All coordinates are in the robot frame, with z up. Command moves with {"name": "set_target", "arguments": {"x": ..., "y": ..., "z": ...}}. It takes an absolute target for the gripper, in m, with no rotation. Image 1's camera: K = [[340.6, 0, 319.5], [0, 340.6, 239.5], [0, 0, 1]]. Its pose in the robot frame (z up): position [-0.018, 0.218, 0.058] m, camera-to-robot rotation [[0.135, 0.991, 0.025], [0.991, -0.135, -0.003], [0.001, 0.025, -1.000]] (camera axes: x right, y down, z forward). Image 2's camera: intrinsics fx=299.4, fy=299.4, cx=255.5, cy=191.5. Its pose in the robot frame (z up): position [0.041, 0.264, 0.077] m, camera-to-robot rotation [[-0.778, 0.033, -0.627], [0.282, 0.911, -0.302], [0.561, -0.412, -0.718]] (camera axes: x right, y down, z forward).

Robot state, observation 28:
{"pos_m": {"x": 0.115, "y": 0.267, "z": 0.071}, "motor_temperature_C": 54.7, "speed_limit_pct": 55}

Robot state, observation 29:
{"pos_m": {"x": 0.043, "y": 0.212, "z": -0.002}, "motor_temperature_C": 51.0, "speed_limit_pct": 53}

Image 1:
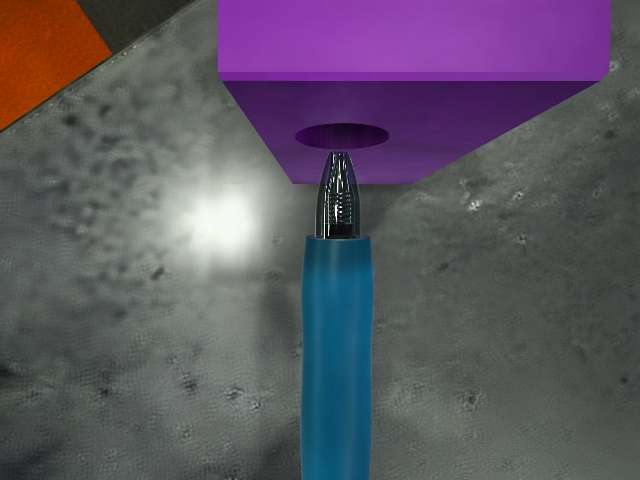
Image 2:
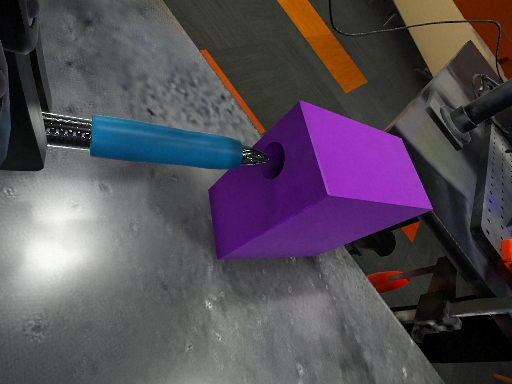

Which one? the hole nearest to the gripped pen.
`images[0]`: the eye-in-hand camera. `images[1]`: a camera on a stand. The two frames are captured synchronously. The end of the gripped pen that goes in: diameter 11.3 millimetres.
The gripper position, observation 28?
{"x": 0.115, "y": 0.267, "z": 0.071}

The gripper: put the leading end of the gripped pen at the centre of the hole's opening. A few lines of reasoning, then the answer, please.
Now at {"x": 0.043, "y": 0.212, "z": -0.002}
Move by {"x": -0.002, "y": 0.001, "z": 0.000}
x: 0.043 - 0.002 = 0.041
y: 0.212 + 0.001 = 0.213
z: -0.002 + 0.000 = -0.002
So: {"name": "set_target", "arguments": {"x": 0.041, "y": 0.213, "z": -0.002}}

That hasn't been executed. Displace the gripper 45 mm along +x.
{"name": "set_target", "arguments": {"x": 0.088, "y": 0.212, "z": -0.002}}
